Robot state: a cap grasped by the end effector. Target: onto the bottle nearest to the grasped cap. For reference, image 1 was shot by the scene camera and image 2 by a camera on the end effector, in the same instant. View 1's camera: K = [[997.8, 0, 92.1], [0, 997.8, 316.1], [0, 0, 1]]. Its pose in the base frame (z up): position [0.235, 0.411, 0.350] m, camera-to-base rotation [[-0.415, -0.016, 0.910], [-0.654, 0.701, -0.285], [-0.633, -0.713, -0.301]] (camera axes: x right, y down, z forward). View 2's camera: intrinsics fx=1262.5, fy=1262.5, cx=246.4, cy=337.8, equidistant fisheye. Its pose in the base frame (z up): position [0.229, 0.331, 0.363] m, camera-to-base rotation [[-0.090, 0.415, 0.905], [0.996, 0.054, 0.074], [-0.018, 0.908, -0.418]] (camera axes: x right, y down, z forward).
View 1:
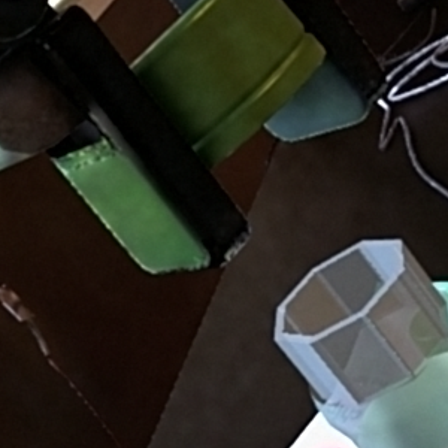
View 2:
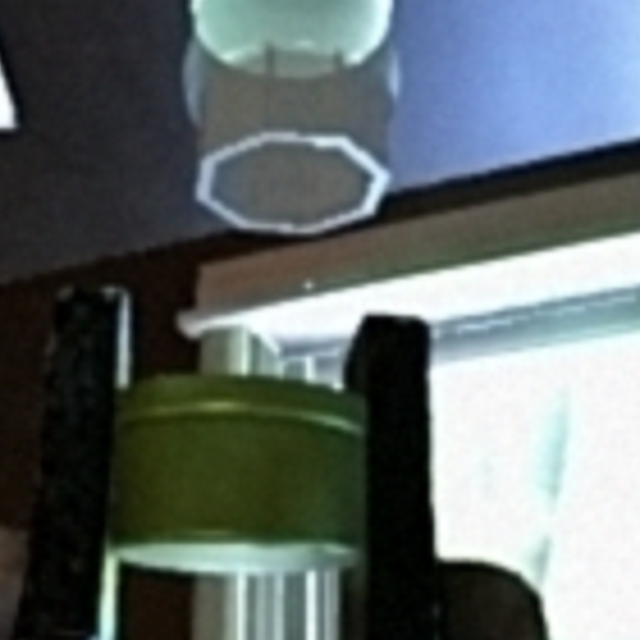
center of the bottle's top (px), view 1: (336, 290)
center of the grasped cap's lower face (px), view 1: (246, 121)
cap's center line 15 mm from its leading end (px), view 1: (172, 38)
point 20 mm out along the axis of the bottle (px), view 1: (254, 184)
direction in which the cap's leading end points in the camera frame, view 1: [0.68, 0.71, 0.17]
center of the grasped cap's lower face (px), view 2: (239, 407)
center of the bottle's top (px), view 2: (291, 186)
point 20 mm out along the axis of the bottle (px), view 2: (290, 347)
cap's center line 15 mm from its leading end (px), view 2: (234, 550)
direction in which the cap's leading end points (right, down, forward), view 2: [0.03, -0.96, 0.28]
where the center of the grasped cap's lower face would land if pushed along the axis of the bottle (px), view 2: (244, 186)
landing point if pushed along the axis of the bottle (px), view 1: (354, 264)
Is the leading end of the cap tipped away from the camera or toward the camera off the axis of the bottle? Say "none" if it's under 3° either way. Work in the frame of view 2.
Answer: toward
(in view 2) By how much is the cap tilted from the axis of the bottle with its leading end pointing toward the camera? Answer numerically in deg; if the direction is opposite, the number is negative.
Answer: 8
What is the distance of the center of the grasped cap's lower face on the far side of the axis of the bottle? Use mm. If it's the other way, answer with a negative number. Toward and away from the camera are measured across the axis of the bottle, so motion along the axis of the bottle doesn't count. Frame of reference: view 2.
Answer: 0.2
